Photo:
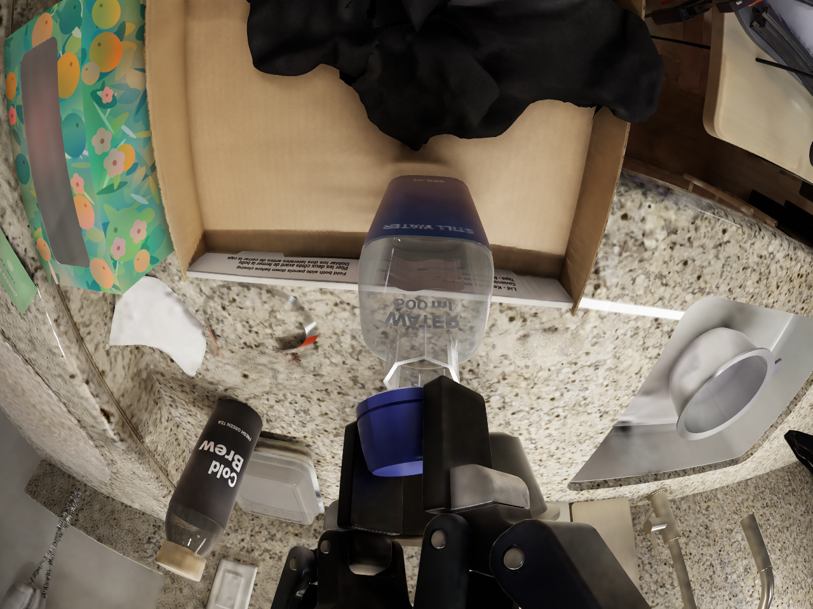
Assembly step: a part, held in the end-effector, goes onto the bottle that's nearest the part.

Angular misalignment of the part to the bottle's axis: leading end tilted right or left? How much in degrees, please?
left, 10.7°

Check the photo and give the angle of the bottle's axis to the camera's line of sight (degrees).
46.7°

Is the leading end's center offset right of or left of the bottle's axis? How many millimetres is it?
left, 5.6 mm

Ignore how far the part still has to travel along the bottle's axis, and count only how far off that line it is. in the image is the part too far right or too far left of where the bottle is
too far left

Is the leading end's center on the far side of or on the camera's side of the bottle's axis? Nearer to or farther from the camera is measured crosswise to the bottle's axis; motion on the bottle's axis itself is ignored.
far side

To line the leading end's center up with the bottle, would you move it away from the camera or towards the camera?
towards

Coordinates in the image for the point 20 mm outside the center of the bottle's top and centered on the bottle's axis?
(420, 432)

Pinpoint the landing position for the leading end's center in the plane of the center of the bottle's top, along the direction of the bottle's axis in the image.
(405, 384)

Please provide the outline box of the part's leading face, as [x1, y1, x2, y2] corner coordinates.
[355, 384, 451, 419]

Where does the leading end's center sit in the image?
(403, 404)

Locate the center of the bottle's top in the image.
(422, 384)

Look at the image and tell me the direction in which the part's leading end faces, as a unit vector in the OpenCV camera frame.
[-0.13, -0.81, 0.58]

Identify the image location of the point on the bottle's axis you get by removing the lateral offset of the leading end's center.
(421, 403)

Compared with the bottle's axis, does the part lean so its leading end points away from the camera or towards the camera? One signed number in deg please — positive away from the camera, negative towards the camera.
-20.2

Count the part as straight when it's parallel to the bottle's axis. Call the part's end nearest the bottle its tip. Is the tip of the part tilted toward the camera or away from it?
toward
